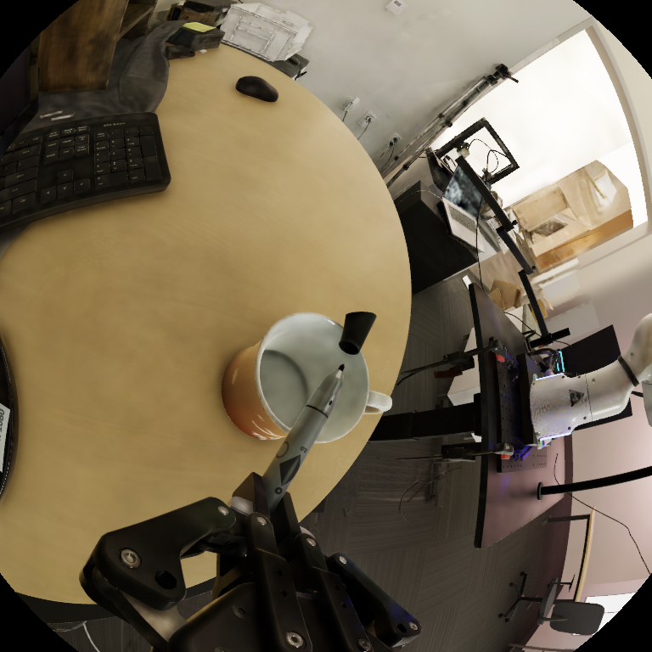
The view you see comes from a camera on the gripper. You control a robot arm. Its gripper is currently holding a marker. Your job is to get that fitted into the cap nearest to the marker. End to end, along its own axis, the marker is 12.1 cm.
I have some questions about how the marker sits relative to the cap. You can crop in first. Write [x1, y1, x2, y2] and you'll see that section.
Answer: [290, 280, 390, 380]
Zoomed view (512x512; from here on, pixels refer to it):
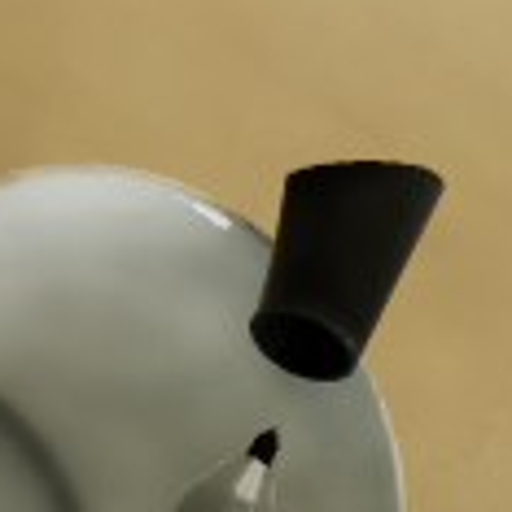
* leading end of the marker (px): (277, 424)
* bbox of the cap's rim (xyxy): [256, 311, 348, 378]
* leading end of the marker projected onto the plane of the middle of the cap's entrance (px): (338, 302)

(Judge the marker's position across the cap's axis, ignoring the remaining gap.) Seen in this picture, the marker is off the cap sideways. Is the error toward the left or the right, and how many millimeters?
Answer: Toward the right, 2 mm

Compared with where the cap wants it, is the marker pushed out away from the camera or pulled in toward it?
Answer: Pulled in

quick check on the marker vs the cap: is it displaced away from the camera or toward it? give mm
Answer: toward the camera, 13 mm
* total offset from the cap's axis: 13 mm
